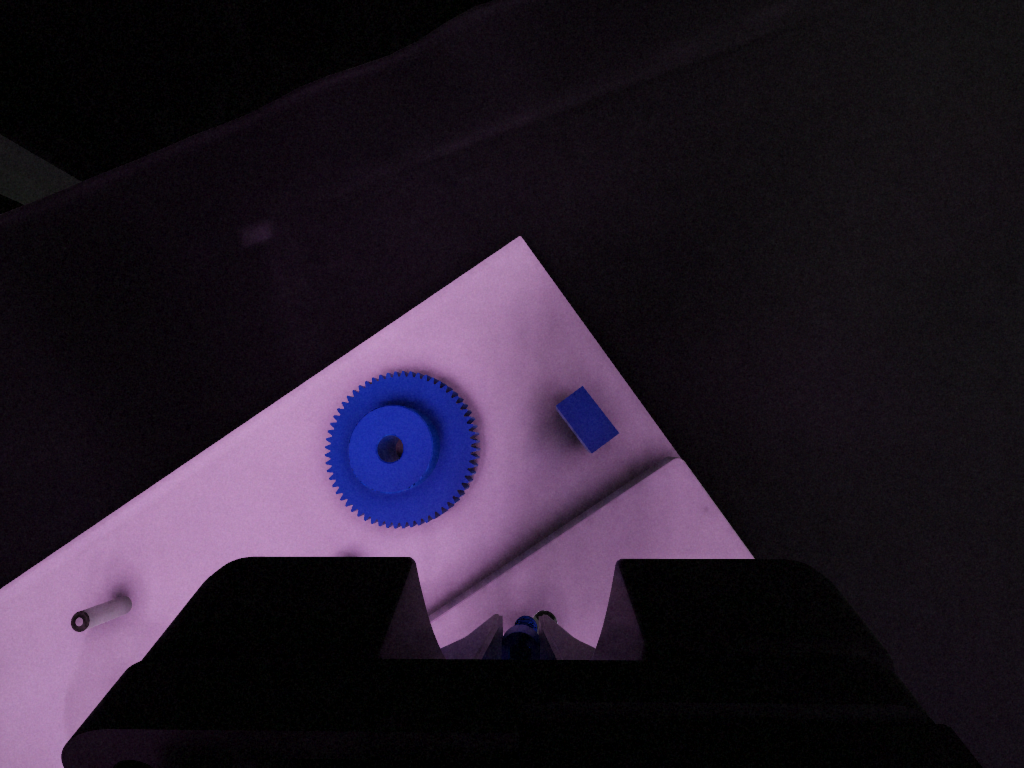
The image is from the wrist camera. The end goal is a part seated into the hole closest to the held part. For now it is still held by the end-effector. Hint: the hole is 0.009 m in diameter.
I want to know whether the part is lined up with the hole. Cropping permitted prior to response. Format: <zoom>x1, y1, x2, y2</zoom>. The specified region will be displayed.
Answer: <zoom>460, 590, 560, 690</zoom>
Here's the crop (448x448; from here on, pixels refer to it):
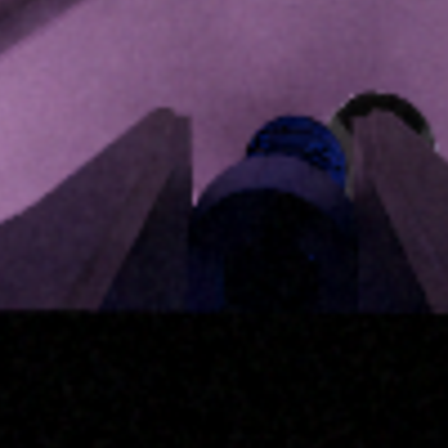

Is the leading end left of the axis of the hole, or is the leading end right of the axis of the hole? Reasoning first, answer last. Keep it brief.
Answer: Leading end at (295, 170), hole at (378, 152)
Gap along the axis ≈ 6.9 mm
Pushed straight in, it lands at (301, 136)
Its miss has a component of 79.4 px left
Scale that way ≈ 12.4 px/mm
Offset = 79.4 / 12.4 = 6.4 mm
Answer: Left

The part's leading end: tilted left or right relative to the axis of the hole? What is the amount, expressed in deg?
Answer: Right, 1°

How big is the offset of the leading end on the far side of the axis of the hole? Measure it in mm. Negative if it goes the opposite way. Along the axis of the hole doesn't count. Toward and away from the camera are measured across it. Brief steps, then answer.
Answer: Leading end at (295, 170), hole at (378, 152)
Gap along the axis ≈ 6.9 mm
Pushed straight in, it lands at (301, 136)
Its miss has a component of 2.1 px closer to the camera
Scale that way ≈ 12.91 px/mm
Offset = 2.1 / 12.91 = 0.2 mm
Answer: -0.2

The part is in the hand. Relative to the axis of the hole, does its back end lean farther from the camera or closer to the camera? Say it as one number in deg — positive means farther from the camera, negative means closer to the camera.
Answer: -5

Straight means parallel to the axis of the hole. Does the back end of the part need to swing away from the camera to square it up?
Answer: Yes

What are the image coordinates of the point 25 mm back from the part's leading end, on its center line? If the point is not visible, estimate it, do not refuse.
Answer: (267, 280)

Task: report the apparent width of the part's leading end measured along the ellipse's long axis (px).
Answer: 116 px

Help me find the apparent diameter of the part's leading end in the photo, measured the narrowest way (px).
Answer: 104 px

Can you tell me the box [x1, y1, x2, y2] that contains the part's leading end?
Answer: [243, 113, 347, 227]

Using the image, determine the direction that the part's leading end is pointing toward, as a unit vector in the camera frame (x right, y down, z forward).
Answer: [0.10, 0.22, 0.97]

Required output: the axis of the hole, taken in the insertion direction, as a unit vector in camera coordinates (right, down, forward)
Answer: [0.10, 0.13, 0.99]

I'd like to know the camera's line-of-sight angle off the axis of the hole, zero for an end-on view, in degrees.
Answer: 20°
